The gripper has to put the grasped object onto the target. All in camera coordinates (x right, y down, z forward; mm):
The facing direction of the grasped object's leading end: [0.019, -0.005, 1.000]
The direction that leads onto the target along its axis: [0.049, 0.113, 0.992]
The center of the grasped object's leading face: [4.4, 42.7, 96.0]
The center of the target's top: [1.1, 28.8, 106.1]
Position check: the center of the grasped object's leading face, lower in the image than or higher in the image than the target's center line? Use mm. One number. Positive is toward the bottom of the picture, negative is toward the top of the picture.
+15.0
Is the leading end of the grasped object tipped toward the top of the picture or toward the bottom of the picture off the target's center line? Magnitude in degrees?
up, 7°
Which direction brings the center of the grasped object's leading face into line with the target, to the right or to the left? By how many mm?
left, 3.6 mm
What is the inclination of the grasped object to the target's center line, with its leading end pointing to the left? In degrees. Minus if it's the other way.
+2
